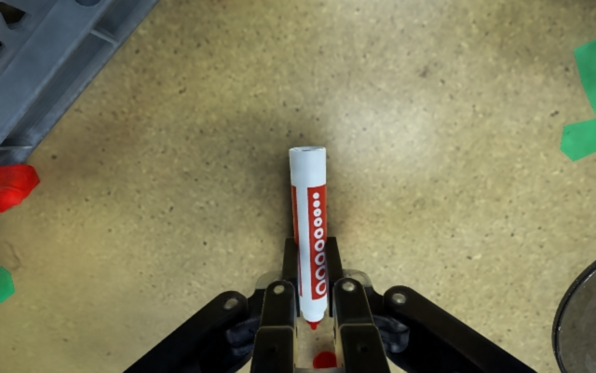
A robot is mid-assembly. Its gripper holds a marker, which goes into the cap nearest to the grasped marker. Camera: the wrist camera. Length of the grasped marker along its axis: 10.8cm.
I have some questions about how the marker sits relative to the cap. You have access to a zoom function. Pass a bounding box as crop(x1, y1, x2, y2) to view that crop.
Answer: crop(240, 243, 370, 373)
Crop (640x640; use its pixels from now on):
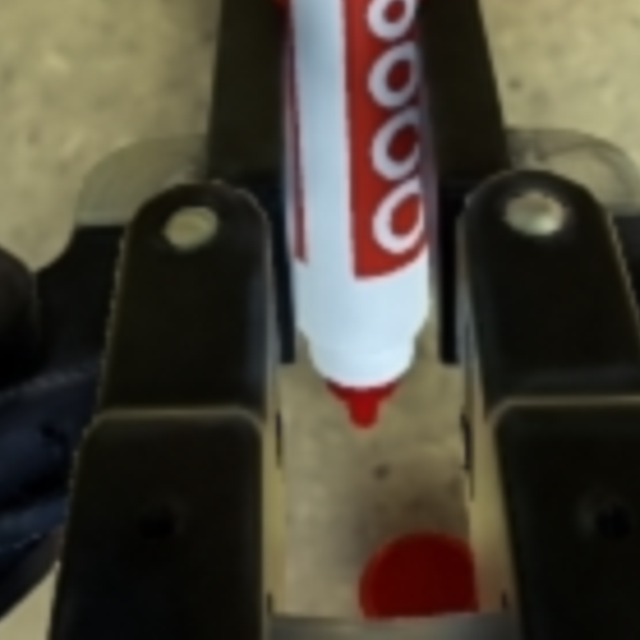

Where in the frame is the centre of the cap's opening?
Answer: (422, 584)

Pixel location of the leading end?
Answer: (363, 417)

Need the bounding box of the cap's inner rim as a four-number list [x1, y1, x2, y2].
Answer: [370, 540, 475, 631]

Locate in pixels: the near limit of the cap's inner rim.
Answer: (432, 630)

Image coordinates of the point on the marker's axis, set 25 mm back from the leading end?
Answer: (357, 241)

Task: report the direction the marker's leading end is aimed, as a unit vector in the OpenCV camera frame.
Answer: [0.05, 0.96, 0.26]

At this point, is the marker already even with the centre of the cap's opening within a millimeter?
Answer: No

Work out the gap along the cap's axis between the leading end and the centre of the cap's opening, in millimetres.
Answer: 24.1

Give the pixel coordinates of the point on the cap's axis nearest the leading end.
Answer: (389, 417)

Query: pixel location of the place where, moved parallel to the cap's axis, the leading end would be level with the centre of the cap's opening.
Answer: (397, 583)

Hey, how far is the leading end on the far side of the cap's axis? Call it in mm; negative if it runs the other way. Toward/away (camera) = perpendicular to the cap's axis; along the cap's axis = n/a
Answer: 0.9

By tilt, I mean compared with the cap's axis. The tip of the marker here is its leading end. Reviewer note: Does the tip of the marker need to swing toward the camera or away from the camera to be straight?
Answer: The tip needs to swing 5° toward the camera.

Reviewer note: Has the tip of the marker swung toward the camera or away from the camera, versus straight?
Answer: The tip has swung 5° away from the camera.

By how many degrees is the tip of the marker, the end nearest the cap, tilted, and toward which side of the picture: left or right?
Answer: 8° to the left

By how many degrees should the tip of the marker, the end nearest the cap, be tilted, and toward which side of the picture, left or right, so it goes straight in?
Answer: 8° to the right
